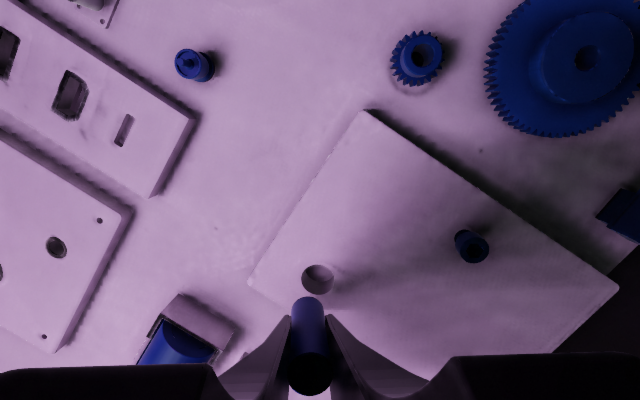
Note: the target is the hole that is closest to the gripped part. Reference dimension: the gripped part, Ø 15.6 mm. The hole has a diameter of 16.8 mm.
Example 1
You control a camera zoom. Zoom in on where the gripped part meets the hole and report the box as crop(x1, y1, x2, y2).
crop(200, 210, 390, 400)
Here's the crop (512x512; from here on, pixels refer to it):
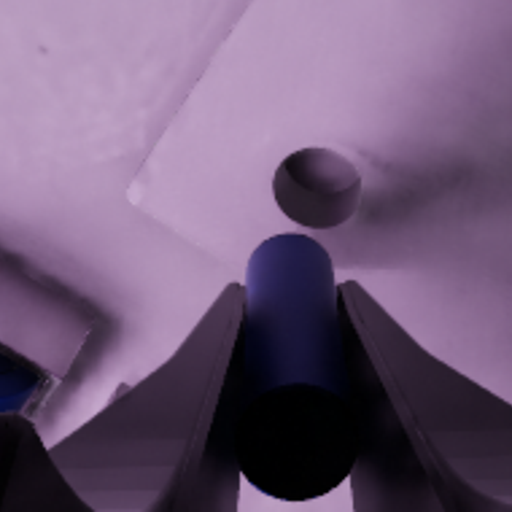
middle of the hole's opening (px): (317, 188)
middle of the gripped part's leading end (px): (289, 274)
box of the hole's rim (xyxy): [273, 147, 362, 228]
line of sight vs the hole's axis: 29°
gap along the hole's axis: 15 mm
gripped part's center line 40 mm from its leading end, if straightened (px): (252, 445)
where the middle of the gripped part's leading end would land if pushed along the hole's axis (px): (299, 228)

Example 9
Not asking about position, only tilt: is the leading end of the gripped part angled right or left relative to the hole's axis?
left

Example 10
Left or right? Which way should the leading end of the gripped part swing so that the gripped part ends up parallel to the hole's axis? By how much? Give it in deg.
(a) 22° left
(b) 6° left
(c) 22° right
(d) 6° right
d

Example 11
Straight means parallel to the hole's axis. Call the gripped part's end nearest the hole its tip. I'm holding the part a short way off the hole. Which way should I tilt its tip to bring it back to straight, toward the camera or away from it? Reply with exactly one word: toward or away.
toward

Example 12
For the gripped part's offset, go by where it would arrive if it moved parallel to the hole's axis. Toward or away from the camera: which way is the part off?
Away from the camera

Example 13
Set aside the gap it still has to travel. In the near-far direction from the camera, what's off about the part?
It's too far from the camera.
